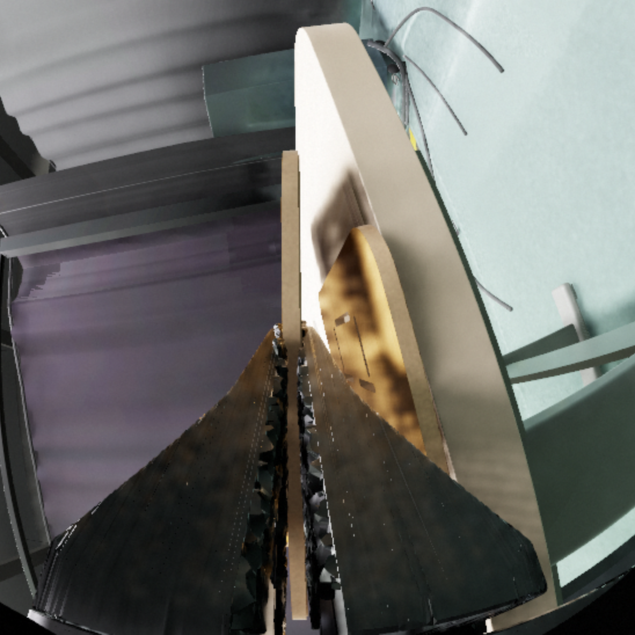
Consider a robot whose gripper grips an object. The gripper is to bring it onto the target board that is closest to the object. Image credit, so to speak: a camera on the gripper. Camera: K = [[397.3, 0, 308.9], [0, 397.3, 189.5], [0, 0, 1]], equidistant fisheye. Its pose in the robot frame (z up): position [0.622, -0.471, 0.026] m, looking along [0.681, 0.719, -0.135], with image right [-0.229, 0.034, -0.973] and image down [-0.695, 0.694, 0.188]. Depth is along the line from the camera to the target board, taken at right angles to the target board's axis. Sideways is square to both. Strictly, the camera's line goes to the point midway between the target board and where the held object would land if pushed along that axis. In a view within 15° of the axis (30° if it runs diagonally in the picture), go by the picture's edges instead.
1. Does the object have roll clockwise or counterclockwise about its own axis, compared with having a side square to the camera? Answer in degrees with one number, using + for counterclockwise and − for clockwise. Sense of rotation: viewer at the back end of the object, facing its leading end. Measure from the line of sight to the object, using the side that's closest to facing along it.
-12
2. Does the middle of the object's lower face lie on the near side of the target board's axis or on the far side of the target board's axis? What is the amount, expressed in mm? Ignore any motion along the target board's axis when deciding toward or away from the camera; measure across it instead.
Unclear from this view: probably between 4.0 mm to the near side and 7.0 mm to the far side. I'd look again from closer, or from another side.
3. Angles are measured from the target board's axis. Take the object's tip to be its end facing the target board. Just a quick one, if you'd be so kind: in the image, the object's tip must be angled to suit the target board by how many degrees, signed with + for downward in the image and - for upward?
-12°
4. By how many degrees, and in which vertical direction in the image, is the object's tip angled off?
12° down
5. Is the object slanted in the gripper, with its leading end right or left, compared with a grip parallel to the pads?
right
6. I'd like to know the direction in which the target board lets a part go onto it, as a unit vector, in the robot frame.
[0.00, 0.00, -1.00]
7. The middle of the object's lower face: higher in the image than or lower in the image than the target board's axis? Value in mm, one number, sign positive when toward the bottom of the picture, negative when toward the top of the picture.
-35.7
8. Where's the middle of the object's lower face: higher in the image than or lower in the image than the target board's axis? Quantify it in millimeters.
35.7 mm higher
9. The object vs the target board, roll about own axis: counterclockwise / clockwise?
clockwise
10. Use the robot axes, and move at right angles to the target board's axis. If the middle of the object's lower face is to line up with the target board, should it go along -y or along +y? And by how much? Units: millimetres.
Unclear from this view: somewhere between 4.0 mm -y and 8.0 mm +y. I'd look again from closer, or from another side.
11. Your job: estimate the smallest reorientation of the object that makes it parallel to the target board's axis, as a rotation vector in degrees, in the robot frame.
[-3, -12, 0]
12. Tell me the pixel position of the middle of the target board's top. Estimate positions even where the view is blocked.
(373, 448)
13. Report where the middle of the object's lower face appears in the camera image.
(300, 373)
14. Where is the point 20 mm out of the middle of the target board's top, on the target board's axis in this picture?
(320, 461)
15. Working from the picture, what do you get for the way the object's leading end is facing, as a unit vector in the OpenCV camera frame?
[1.00, -0.01, 0.03]
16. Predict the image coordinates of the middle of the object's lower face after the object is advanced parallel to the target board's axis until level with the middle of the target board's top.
(348, 362)
